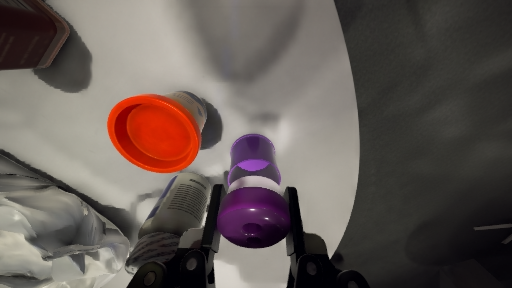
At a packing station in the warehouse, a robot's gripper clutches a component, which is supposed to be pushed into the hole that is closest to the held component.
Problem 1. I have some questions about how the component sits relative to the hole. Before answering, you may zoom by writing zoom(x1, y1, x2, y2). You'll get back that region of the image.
zoom(190, 140, 310, 260)
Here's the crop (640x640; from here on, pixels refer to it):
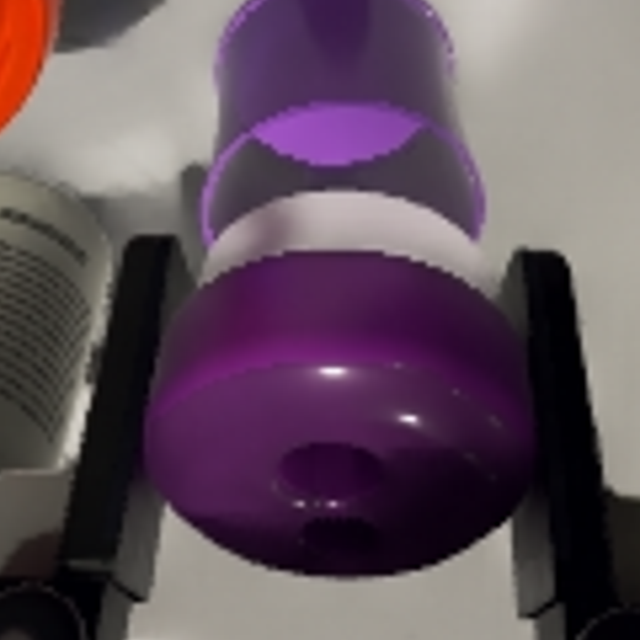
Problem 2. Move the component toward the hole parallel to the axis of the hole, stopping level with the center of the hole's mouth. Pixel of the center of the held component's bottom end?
[341, 217]
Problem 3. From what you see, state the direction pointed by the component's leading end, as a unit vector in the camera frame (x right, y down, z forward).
[0.03, -0.56, 0.83]
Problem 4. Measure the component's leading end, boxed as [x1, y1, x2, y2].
[200, 191, 492, 381]
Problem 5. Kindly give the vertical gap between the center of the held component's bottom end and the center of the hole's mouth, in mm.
15.7
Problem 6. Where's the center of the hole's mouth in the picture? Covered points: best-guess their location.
[344, 218]
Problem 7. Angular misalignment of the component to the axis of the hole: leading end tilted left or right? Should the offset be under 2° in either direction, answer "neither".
right
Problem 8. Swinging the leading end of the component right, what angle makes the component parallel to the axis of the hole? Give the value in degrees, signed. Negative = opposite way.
-5
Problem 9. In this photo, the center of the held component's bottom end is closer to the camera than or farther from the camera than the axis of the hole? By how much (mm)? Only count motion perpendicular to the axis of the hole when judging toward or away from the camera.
0.1 mm closer
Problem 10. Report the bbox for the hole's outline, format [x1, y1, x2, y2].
[209, 107, 476, 313]
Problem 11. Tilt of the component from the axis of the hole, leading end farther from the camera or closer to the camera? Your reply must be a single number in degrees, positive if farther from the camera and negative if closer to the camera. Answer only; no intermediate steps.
-5
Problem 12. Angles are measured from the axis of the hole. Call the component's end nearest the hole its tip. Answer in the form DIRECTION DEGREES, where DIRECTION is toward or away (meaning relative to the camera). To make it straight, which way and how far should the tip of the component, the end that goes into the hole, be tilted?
away 5
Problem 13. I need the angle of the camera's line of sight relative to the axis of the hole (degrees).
41
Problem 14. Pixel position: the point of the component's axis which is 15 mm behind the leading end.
[341, 395]
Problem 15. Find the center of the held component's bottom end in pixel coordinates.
[346, 295]
